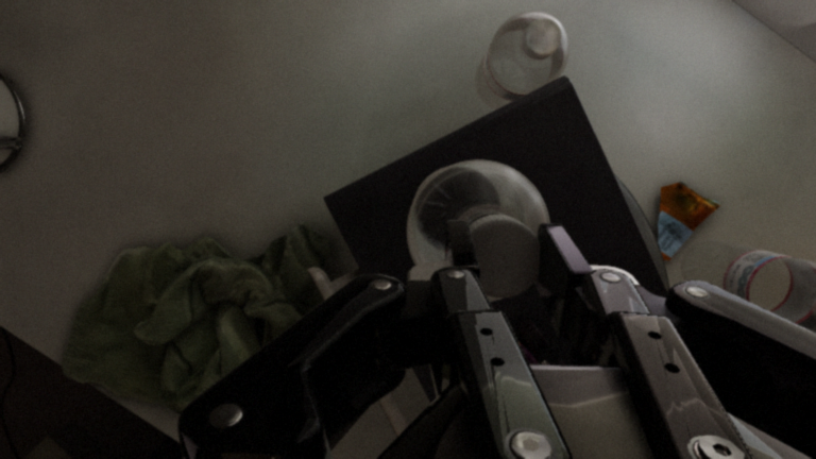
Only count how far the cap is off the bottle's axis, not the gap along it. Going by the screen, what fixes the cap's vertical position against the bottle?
Bring it higher
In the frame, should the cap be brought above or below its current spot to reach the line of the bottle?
Above
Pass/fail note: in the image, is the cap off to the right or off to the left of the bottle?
Off to the right
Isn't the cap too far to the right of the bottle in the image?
Yes
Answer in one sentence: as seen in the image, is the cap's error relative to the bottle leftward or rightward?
Its error is rightward.
